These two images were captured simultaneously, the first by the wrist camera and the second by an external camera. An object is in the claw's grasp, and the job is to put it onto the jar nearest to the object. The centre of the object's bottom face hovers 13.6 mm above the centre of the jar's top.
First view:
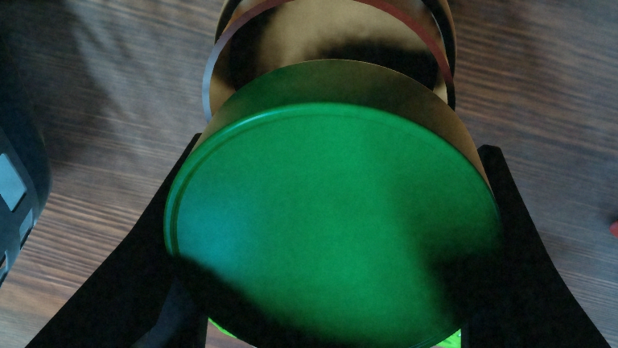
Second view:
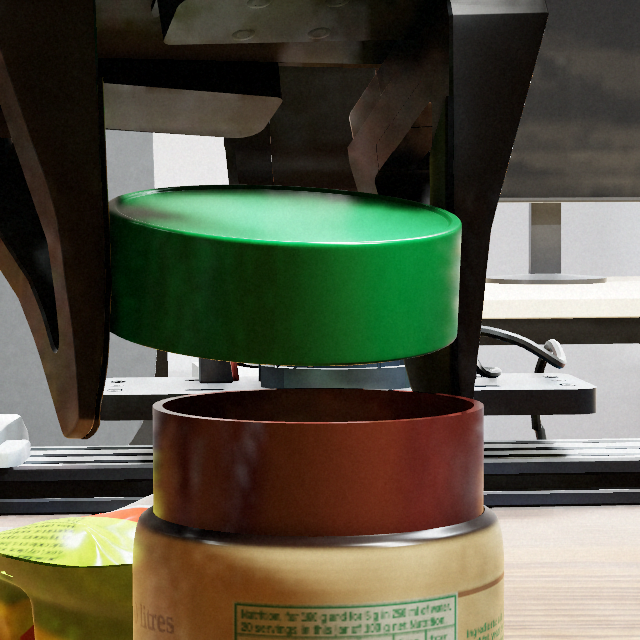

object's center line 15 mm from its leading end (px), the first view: (329, 240)

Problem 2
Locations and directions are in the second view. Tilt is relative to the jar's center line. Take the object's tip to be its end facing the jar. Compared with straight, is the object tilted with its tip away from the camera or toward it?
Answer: It's tilted with its tip away from the camera.
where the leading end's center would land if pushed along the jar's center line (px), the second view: (279, 396)
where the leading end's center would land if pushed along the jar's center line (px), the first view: (336, 161)
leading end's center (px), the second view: (278, 323)
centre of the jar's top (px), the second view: (318, 403)

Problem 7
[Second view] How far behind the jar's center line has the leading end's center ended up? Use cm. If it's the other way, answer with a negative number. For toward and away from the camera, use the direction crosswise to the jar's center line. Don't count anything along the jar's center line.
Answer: 1.18

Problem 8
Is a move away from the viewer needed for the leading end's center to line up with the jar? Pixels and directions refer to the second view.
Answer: no
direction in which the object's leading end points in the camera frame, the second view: [-0.05, 0.98, 0.21]
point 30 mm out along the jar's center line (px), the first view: (312, 206)

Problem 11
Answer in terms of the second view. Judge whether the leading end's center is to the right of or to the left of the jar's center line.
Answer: left

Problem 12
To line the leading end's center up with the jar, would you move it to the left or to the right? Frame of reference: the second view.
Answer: right
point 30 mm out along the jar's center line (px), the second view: (317, 235)
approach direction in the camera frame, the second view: [0.00, 1.00, 0.06]

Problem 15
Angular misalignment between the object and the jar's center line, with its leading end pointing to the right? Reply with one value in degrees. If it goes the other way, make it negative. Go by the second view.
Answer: -3

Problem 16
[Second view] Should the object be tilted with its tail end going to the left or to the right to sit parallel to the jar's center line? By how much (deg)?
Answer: left, 3 deg
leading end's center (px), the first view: (333, 198)
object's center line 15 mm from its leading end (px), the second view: (282, 243)
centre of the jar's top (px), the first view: (324, 116)
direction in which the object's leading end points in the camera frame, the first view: [0.11, -0.52, 0.85]
